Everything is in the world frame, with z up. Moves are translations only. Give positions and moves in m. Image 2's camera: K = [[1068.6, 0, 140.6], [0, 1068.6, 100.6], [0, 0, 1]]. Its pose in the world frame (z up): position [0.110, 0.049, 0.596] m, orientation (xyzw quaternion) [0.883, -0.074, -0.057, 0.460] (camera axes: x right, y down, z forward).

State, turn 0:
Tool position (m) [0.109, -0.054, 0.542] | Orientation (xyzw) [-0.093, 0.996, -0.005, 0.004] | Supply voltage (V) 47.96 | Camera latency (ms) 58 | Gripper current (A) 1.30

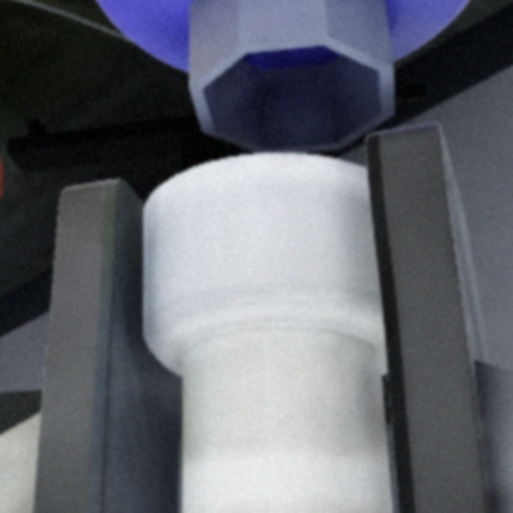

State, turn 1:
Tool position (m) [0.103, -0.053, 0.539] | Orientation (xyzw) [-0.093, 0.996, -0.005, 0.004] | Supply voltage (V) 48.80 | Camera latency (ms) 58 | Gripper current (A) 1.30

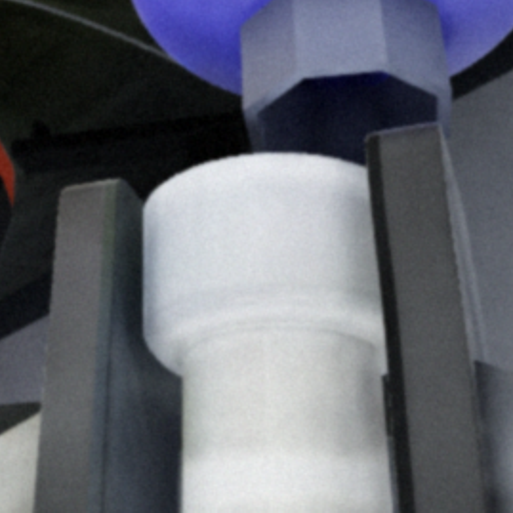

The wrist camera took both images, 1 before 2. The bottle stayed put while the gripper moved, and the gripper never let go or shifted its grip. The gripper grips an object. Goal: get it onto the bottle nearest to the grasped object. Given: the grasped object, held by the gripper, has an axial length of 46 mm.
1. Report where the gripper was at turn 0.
[0.109, -0.054, 0.542]

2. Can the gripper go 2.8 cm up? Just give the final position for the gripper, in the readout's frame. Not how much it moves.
[0.103, -0.053, 0.567]
